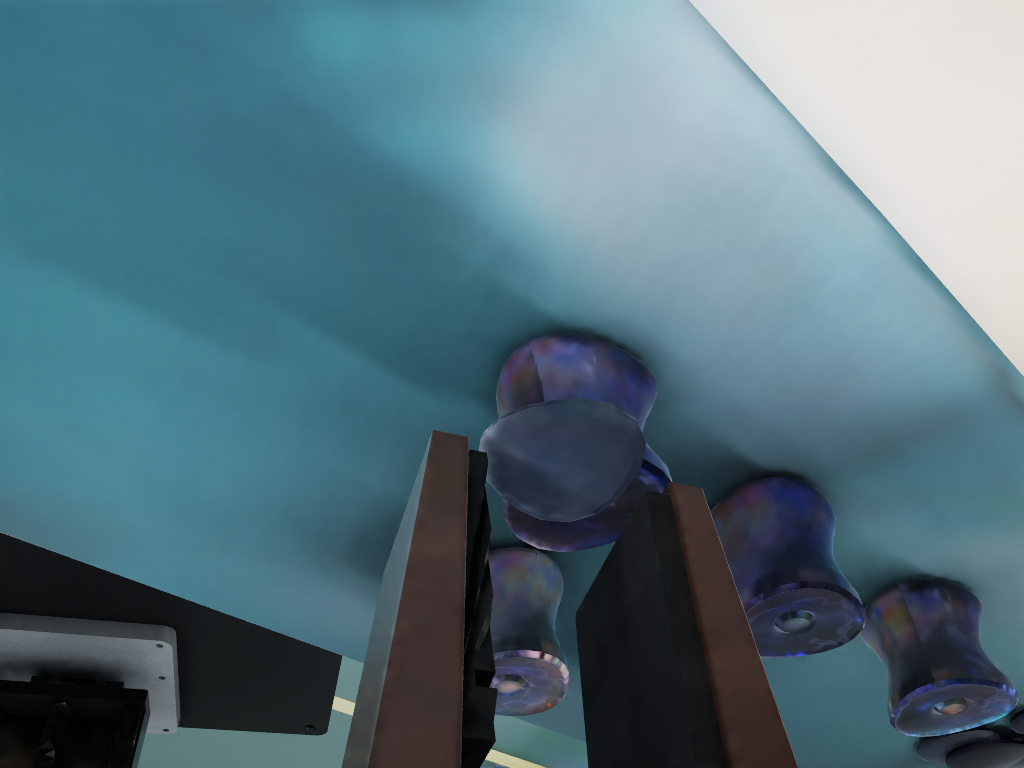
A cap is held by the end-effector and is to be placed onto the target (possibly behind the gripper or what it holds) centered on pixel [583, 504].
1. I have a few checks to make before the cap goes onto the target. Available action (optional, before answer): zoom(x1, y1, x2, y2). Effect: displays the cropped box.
zoom(330, 220, 710, 600)
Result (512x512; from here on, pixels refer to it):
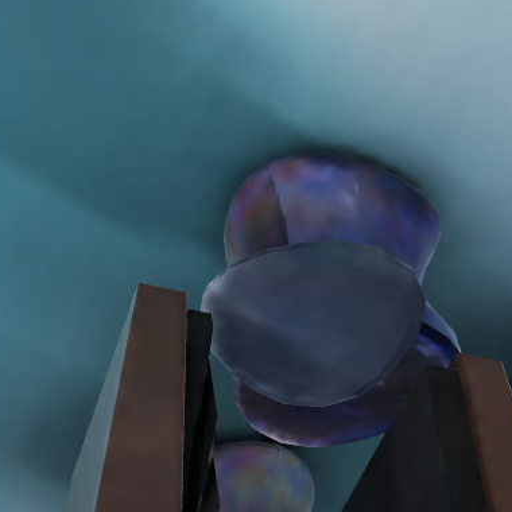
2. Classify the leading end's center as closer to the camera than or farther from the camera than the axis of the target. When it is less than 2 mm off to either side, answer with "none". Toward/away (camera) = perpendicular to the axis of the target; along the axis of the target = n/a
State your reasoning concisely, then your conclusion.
Leading end at (312, 318), target at (341, 382)
Gap along the axis ≈ 2.0 mm
Pushed straight on, it lands at (310, 302)
Its miss has a component of 83.3 px closer to the camera
Scale that way ≈ 6.58 px/mm
Offset = 83.3 / 6.58 = 12.7 mm
So: Closer
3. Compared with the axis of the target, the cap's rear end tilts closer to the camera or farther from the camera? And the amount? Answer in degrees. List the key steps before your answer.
If it were straight, the cap would be seen about 50° from end-on
It's seen about 43° from end-on
Its rear end leans 50 - 43 = 7° closer to the camera, so its leading end points farther from the camera
So: Closer, 7°
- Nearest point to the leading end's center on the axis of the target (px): (342, 399)
